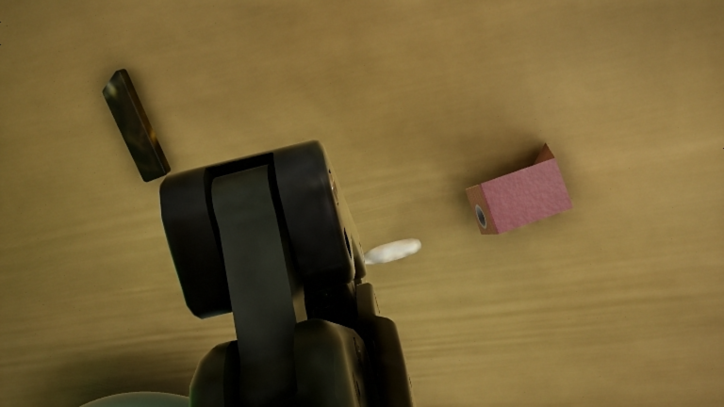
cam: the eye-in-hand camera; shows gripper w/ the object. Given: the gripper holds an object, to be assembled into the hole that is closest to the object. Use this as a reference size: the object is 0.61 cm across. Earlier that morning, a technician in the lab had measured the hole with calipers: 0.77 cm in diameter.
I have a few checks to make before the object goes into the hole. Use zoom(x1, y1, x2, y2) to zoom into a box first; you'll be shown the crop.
zoom(360, 130, 570, 340)
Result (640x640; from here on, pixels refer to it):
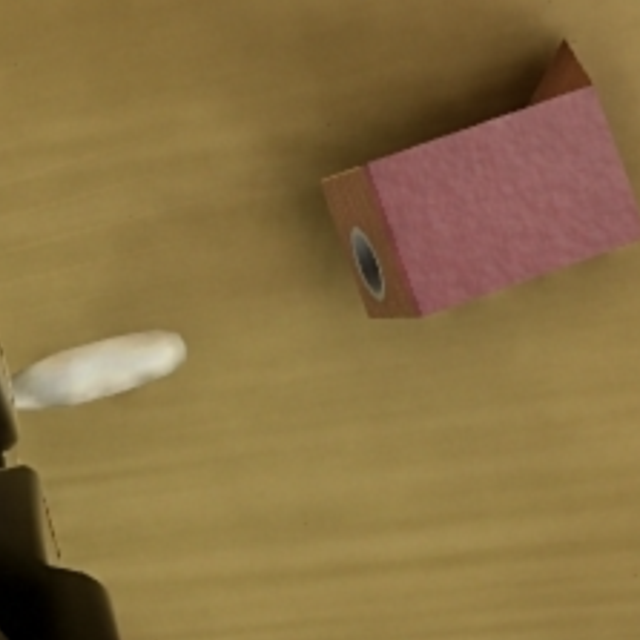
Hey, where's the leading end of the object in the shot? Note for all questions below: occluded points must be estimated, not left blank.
(185, 345)
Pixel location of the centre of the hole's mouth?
(367, 263)
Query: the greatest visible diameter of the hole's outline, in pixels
65 px
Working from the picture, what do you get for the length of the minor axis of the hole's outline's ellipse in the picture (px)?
17 px
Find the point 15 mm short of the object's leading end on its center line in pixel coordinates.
(58, 380)
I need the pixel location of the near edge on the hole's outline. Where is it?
(375, 260)
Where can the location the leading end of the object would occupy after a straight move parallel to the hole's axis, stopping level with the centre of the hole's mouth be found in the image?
(394, 271)
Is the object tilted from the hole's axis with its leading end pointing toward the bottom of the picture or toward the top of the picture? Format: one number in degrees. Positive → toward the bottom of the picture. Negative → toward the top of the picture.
4
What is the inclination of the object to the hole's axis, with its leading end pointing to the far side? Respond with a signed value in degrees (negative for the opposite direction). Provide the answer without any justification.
-1
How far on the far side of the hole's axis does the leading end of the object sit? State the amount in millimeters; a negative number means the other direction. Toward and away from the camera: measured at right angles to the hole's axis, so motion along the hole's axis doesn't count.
-9.6
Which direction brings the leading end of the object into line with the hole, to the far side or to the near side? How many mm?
Far side, 9.6 mm
